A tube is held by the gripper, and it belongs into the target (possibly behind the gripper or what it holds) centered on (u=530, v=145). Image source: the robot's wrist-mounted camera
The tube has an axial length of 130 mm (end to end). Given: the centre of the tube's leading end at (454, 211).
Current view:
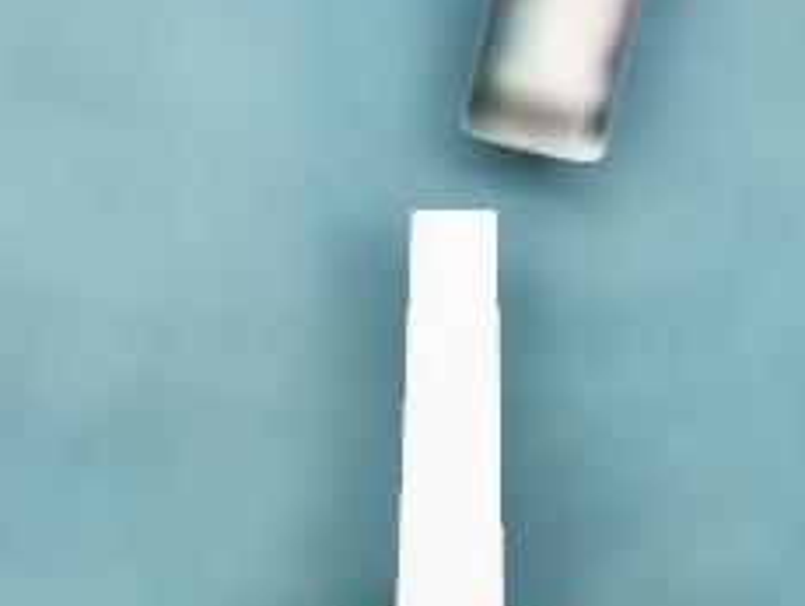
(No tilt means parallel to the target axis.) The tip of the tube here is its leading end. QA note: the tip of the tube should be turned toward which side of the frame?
Right
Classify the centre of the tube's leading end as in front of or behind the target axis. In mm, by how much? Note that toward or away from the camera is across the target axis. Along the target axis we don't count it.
Unclear from this view: probably between 19 mm in front and 5 mm in front. A closer look or another angle would help.
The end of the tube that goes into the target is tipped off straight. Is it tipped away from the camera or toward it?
away
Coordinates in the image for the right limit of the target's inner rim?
(590, 159)
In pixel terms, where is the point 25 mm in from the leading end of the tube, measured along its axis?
(450, 554)
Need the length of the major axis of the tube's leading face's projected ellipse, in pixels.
84 px
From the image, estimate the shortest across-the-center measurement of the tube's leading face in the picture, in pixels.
1 px
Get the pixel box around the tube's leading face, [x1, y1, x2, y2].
[412, 210, 496, 212]
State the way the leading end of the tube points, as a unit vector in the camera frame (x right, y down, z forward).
[0.01, -0.98, -0.21]
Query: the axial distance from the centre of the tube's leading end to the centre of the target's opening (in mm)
5 mm
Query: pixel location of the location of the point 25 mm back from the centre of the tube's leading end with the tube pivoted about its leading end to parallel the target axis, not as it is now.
(383, 536)
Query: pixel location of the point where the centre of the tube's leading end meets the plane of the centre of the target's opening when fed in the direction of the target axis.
(469, 141)
